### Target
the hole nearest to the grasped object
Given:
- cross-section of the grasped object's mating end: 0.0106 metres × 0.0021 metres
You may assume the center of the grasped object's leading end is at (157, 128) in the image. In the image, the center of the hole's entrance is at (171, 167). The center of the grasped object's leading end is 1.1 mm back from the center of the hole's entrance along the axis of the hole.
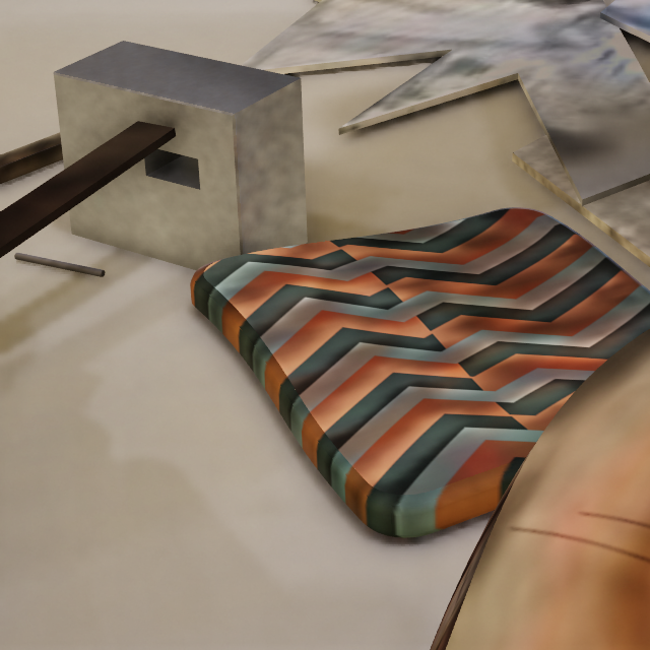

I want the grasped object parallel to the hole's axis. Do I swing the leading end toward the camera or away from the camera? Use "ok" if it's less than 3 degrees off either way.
Away

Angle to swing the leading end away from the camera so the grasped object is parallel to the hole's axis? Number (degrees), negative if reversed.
+4

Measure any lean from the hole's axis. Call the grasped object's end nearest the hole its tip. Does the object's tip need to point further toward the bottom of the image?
Yes

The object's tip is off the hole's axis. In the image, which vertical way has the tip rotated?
Up

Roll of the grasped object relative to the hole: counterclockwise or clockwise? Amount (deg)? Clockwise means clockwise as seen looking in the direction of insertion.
Counterclockwise, 1 degree

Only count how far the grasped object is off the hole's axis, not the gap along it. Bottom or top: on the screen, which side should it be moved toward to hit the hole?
bottom

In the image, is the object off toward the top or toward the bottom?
Top

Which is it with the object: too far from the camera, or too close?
Too close to the camera, 3 mm.

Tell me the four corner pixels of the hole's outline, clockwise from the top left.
(143, 145), (198, 159), (200, 189), (145, 175)

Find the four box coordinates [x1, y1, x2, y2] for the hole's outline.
[143, 145, 200, 189]

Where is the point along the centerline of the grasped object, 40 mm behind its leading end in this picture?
(39, 208)

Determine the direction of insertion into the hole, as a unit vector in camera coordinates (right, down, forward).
[0.56, -0.41, 0.72]

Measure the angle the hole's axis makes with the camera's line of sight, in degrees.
46 degrees

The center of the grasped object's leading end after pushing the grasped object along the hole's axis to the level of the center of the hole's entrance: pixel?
(160, 126)

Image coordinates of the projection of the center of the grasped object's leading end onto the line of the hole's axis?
(168, 169)

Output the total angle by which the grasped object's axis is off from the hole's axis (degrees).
7 degrees
